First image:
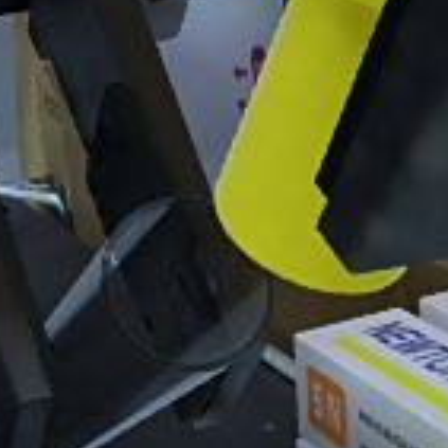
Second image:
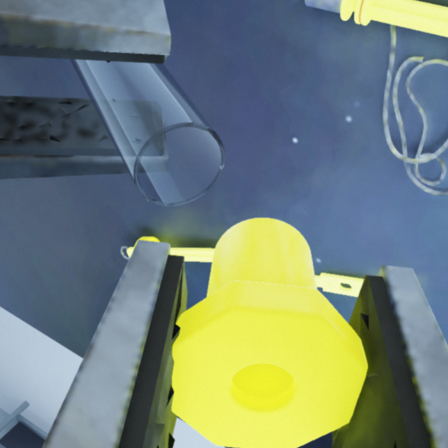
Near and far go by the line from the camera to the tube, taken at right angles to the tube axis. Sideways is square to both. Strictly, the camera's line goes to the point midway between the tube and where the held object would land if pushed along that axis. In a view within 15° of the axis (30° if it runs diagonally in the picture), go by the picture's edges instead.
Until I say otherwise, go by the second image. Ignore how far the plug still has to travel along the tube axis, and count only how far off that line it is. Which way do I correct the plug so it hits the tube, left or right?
left

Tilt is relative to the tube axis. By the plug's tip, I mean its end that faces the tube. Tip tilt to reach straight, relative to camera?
25° toward the camera.

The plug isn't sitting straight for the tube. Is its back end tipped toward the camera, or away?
Toward

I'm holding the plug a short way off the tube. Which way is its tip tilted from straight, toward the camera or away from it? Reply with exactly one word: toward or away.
away

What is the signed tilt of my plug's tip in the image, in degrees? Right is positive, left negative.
18°

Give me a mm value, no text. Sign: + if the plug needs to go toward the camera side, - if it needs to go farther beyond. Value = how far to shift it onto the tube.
1.7
